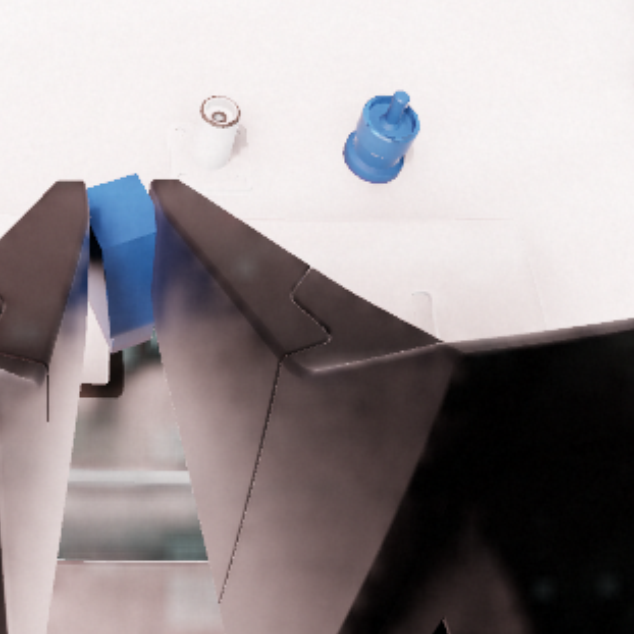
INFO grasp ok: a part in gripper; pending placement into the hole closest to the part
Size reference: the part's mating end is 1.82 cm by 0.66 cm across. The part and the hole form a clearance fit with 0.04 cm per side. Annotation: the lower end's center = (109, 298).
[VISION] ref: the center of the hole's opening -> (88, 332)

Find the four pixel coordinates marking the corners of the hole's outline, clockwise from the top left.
(69, 283), (110, 284), (108, 384), (64, 383)
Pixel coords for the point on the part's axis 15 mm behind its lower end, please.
(115, 250)
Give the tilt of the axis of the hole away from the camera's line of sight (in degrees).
24
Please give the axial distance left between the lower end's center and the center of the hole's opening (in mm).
15
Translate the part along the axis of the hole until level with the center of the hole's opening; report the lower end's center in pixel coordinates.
(104, 334)
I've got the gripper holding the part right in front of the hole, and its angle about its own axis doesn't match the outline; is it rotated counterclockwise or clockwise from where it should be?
It's rotated 23° counterclockwise from where it should be.
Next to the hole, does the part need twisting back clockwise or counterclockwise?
clockwise
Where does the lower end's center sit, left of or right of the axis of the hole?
right
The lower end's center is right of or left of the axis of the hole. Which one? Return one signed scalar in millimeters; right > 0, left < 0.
+3
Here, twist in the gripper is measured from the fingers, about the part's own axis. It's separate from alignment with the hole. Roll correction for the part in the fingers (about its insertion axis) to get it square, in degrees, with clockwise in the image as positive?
20°
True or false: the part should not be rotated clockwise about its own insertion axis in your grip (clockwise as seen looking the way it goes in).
False
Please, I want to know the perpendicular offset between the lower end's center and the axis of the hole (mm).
3
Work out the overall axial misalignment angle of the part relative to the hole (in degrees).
1
